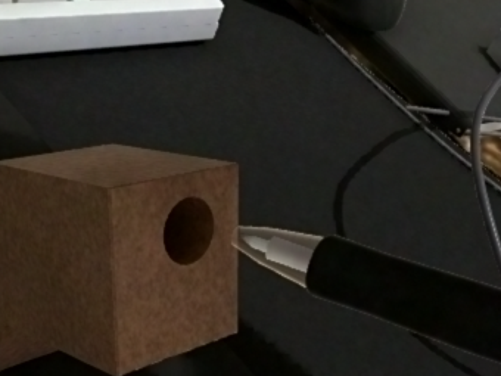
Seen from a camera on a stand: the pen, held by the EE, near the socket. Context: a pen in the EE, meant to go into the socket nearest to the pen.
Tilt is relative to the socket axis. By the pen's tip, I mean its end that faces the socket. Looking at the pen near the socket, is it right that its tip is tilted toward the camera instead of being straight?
Yes

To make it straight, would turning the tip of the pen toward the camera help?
No

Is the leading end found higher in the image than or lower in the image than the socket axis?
Higher

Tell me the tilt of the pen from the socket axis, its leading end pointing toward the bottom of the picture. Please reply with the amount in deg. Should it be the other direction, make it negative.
-5

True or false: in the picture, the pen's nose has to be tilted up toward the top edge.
False

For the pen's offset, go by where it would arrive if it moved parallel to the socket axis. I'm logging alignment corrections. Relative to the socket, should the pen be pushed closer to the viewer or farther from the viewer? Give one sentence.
It should be pushed closer to the viewer.

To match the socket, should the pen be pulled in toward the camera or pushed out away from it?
Pulled in
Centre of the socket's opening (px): [189, 231]
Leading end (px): [235, 235]
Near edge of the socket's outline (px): [164, 225]
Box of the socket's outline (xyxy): [163, 196, 213, 265]
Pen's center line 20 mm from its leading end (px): [334, 269]
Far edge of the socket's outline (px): [212, 236]
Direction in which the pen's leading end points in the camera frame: [-0.82, -0.33, 0.47]
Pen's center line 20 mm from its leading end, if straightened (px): [321, 256]
